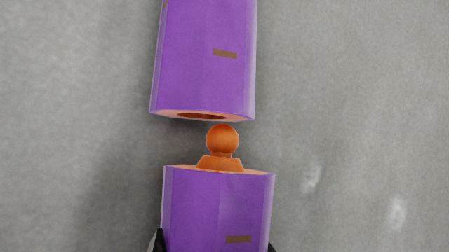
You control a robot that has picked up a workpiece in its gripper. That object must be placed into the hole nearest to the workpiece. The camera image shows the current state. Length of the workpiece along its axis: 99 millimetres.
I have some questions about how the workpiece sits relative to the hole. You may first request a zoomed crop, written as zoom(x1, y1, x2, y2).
zoom(140, 100, 290, 250)
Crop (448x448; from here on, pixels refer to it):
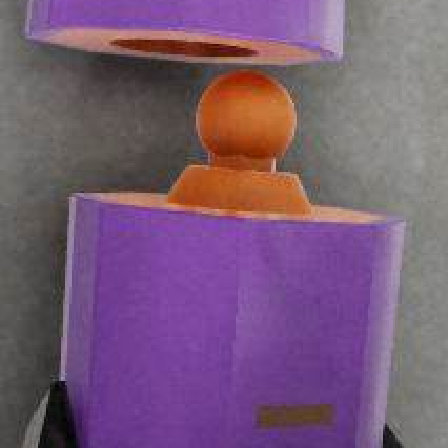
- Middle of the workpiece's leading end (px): (249, 70)
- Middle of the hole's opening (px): (184, 47)
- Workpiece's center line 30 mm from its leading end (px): (227, 344)
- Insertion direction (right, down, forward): [0.07, -1.00, 0.06]
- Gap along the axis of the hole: 2 mm
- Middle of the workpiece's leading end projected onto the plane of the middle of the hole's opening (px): (251, 48)

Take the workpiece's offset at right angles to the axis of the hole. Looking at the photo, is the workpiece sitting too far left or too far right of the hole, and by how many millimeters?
Too far right, 8 mm

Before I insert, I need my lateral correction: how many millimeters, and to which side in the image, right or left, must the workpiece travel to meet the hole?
8 mm, left

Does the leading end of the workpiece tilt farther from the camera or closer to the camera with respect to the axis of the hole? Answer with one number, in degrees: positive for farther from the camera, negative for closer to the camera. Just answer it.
1

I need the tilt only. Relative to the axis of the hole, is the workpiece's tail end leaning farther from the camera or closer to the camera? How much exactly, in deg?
Closer, 1°

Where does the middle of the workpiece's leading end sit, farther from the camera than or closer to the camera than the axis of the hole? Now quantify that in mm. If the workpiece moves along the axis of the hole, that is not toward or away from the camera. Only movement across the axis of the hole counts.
Unclear from this view: probably between 13 mm closer and 2 mm closer. A closer look or another angle would help.
